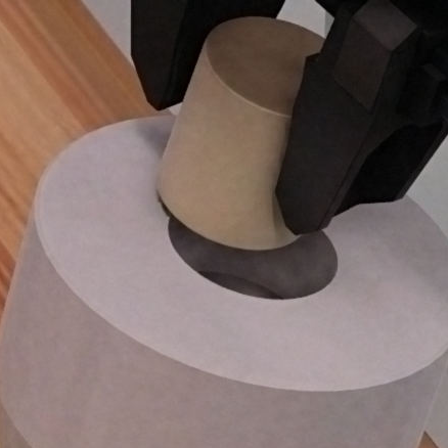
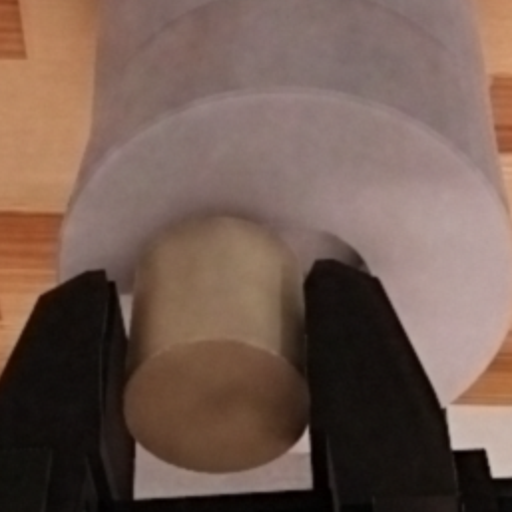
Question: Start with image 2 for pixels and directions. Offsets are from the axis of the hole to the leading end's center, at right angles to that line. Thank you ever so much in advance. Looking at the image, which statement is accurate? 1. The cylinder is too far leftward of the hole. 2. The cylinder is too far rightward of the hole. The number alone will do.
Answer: 1
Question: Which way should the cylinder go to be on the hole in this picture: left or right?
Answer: right
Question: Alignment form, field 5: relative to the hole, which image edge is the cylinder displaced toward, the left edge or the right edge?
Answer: Left edge
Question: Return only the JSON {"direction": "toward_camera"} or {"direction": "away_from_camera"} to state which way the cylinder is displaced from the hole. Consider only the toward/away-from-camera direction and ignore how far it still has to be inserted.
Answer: {"direction": "toward_camera"}
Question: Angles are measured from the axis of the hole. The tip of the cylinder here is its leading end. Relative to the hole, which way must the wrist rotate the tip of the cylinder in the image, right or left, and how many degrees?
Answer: Right, 4 degrees
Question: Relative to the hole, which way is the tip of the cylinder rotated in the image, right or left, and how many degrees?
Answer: Left, 4 degrees
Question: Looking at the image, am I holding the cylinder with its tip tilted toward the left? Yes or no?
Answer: Yes
